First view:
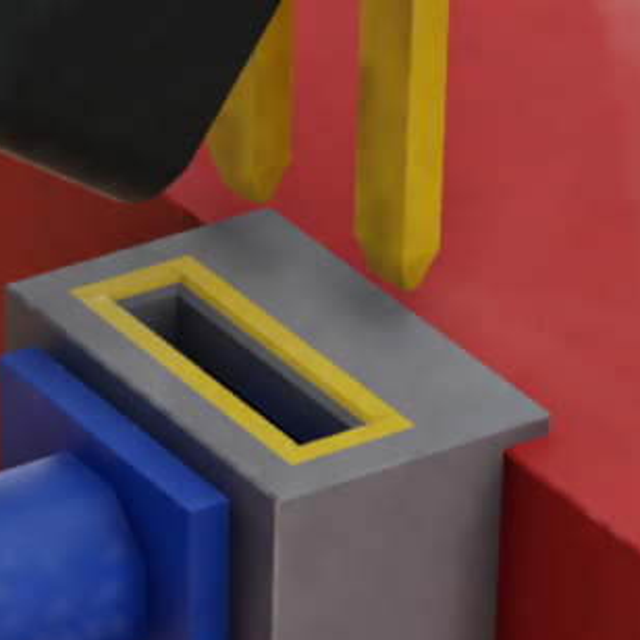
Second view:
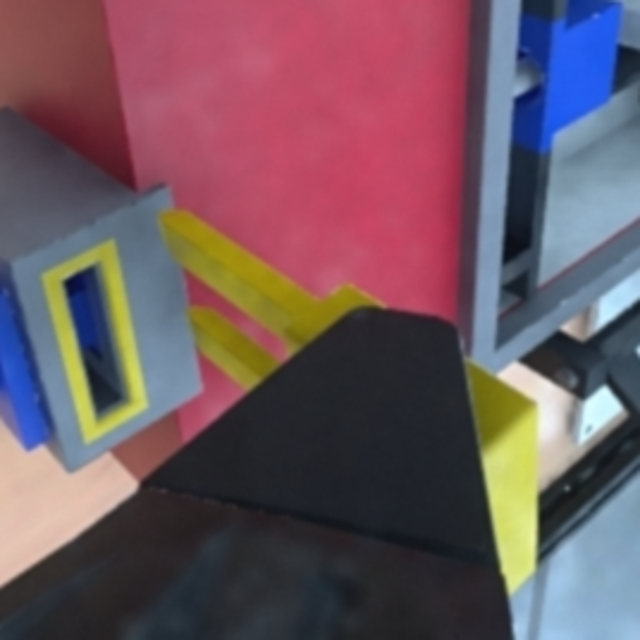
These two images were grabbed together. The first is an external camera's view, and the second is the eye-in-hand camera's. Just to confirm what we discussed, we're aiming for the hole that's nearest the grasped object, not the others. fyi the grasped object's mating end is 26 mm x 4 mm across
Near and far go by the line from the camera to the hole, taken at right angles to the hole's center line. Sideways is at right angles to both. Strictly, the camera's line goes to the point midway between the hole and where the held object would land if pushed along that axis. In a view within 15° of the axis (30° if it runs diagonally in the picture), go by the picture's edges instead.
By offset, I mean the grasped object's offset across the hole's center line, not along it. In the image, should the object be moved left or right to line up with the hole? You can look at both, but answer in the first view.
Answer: Left
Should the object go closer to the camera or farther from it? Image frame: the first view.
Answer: Closer
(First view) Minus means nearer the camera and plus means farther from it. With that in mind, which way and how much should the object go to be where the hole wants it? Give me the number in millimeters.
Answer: -14.7 mm
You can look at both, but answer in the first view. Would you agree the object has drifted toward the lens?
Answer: No
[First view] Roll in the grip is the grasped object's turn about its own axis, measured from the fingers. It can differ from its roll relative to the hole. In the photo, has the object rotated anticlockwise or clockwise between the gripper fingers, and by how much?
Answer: It has rotated 5° anticlockwise between the fingers.
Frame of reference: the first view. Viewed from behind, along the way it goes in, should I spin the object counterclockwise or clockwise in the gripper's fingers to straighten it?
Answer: clockwise
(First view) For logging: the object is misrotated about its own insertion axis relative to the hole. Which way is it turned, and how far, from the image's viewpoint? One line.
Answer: counterclockwise 7 degrees
